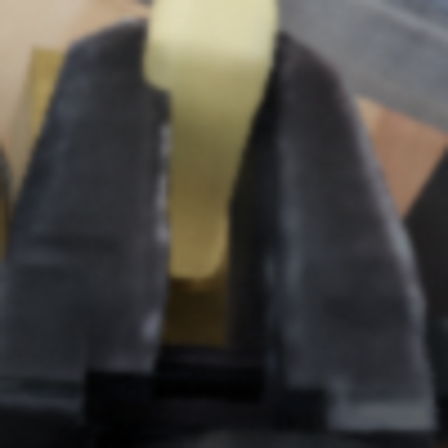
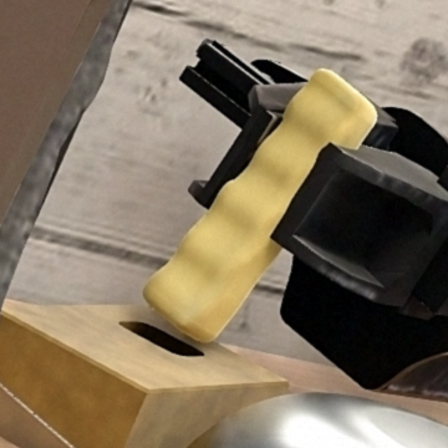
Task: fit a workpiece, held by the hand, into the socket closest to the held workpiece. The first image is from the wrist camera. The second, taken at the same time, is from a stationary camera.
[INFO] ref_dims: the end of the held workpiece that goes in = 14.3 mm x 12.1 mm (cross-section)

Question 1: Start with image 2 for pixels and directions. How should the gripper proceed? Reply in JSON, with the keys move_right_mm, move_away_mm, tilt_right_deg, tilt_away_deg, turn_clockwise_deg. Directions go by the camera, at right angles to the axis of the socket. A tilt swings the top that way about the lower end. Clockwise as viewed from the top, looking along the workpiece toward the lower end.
{"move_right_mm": -0.6, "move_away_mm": -0.7, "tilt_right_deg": -14, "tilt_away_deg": -6, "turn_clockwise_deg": -10}
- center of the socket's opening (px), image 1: (165, 254)
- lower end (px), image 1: (170, 244)
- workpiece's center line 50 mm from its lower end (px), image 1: (213, 32)
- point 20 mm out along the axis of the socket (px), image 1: (205, 163)
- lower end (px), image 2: (172, 322)
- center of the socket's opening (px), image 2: (161, 338)
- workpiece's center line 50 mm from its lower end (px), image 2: (336, 106)
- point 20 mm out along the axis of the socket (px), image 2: (203, 240)
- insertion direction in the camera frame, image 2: [-0.39, 0.91, 0.13]
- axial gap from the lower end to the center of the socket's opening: 3.5 mm
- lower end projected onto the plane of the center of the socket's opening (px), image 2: (165, 339)
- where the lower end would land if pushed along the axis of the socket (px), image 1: (164, 258)
